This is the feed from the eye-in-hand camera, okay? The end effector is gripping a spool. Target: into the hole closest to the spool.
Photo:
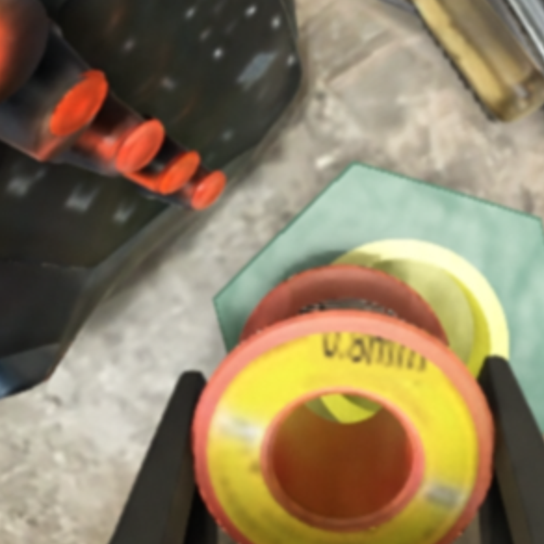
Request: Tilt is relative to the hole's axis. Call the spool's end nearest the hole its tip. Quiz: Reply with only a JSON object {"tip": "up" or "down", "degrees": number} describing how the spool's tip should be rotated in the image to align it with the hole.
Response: {"tip": "down", "degrees": 6}
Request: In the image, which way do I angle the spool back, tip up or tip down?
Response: Tip down
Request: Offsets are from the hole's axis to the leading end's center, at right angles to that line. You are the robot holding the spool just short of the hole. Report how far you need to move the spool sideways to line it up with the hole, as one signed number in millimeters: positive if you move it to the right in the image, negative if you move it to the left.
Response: +13.8 mm
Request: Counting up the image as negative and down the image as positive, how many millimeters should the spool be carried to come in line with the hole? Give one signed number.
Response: +1.3 mm
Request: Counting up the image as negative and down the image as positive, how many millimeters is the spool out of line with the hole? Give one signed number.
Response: -1.3 mm
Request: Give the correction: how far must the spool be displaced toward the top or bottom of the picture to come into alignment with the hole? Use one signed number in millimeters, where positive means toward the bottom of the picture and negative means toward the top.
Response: +1.3 mm
